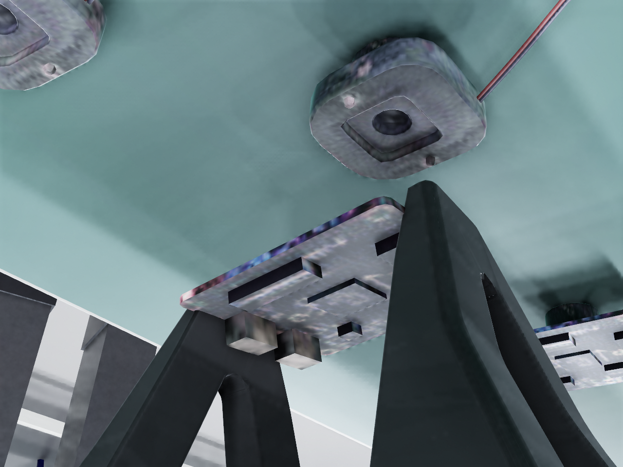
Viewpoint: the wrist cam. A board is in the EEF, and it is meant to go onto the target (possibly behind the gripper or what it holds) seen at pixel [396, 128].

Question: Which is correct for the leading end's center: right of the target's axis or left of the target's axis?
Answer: Left

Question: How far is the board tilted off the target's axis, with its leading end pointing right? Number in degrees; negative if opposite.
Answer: -10

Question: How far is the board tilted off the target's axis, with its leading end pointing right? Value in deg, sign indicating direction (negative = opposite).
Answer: -10

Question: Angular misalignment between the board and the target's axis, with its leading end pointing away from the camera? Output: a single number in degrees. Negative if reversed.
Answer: -3

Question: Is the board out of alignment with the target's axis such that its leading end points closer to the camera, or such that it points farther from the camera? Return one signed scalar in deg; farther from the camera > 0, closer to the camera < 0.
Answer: -3

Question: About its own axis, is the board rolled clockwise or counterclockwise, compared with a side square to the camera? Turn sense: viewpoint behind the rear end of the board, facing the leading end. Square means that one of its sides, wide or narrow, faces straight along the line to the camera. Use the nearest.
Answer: Counterclockwise

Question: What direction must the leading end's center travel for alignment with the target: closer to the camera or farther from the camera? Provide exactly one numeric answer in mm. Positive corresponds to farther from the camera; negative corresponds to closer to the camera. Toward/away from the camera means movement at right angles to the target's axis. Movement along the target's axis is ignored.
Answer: -10.3

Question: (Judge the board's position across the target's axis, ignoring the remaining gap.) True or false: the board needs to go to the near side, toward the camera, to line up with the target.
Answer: True

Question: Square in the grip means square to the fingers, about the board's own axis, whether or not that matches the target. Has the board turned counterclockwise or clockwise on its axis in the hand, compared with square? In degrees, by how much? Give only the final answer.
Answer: Counterclockwise, 1°
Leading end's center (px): [347, 284]
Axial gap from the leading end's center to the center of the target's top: 23.5 mm
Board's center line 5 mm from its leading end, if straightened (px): [346, 312]
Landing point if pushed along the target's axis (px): [352, 167]
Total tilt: 11°
